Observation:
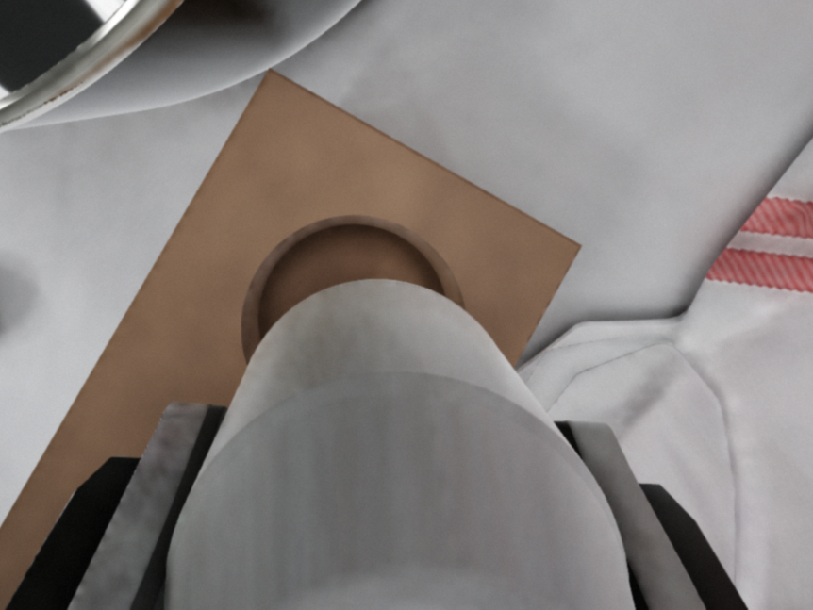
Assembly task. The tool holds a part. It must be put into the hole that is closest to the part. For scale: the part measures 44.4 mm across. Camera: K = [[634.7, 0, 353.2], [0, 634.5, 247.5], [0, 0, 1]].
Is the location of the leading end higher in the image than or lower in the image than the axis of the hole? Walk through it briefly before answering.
Leading end at [376, 414], hole at [354, 327]
Gap along the axis ≈ 27.5 mm
Pushed straight in, it lands at [370, 384]
Its miss has a component of 57.1 px down in the image
Scale that way ≈ 4.88 px/mm
Offset = 57.1 / 4.88 = 11.7 mm
Final answer: lower
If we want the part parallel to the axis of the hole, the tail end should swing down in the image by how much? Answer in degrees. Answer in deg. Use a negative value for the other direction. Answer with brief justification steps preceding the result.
Leading end at [376, 414]
50 mm back along its center line: [396, 601]
If it were straight, that would be at [401, 547]
The difference has a component of 55.0 px down in the image
At about 12.15 px/mm, that's 55.0 / 12.15 = 4.5 mm
Its tail end leans asin(4.5 / 50) = 5° that way, so its leading end points up in the image
Final answer: -5
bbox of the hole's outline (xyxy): [241, 215, 467, 441]
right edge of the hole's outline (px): [467, 327]
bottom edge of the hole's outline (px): [354, 442]
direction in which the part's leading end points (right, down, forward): [0.00, -0.05, 1.00]
